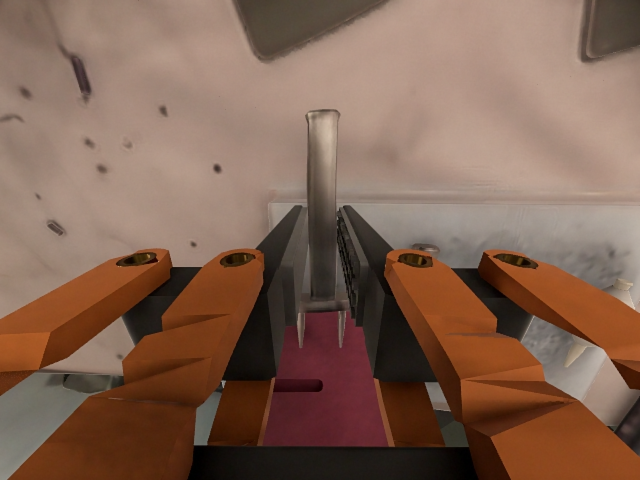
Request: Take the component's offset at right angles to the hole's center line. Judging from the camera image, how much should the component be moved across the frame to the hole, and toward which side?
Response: 15 mm toward the left

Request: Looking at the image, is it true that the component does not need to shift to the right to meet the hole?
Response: Yes

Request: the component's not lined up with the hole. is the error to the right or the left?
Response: to the right

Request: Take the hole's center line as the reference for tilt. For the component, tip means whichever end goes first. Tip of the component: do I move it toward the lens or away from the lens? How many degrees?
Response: Away from the lens, 7°

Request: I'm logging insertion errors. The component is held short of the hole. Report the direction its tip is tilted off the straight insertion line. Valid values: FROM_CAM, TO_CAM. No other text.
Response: TO_CAM

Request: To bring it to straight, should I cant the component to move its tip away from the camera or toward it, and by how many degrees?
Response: Tip away from the camera, 7°

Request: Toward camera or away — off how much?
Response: 16 mm away from the camera.

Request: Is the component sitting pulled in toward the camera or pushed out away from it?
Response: Pushed out away from the camera, 16 mm.
